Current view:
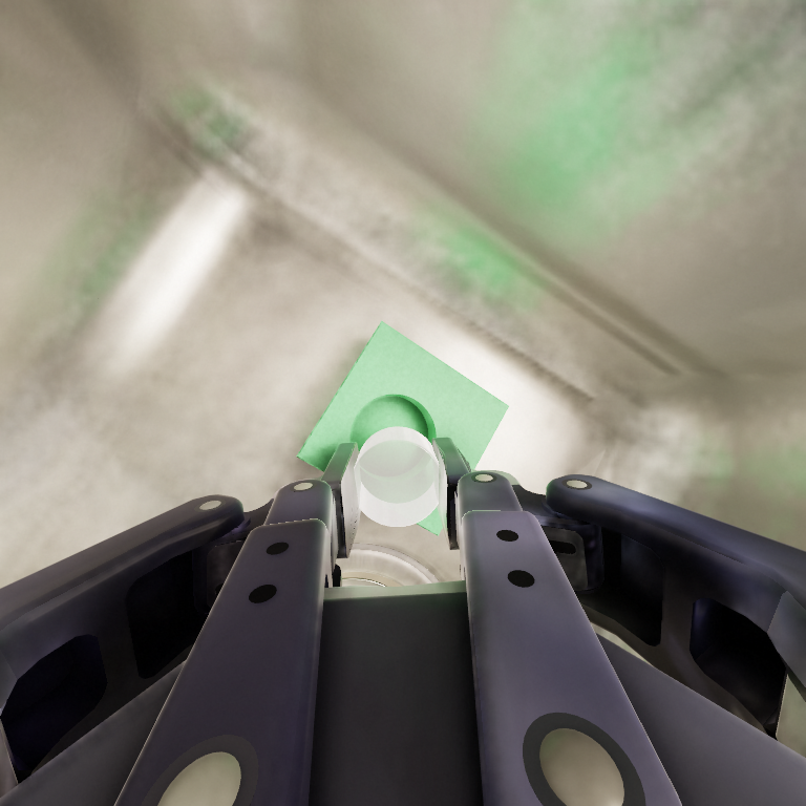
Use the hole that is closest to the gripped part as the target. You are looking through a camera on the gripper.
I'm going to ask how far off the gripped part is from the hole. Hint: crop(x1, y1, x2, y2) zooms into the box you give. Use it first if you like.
crop(230, 320, 510, 600)
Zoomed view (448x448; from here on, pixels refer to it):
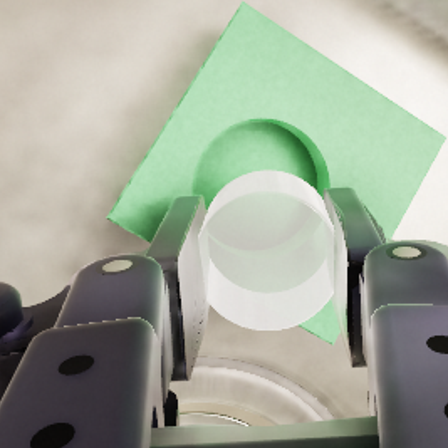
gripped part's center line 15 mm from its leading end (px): (268, 258)
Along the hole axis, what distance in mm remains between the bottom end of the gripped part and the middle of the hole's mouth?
Hard to tell when looking along the axis: about 0 to 12 mm. A look from the side would settle it.
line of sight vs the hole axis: 12°
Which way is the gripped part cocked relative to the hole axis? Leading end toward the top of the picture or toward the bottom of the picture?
up
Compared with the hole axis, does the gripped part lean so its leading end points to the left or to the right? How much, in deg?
right, 11°
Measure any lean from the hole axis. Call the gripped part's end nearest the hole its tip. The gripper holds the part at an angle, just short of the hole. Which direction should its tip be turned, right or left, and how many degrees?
Left, 11 degrees
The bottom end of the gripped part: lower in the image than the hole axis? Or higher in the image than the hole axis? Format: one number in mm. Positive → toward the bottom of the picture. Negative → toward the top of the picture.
9.8
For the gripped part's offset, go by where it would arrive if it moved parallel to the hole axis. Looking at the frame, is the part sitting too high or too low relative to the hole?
Too low
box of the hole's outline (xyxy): [191, 118, 330, 259]
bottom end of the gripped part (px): (268, 232)
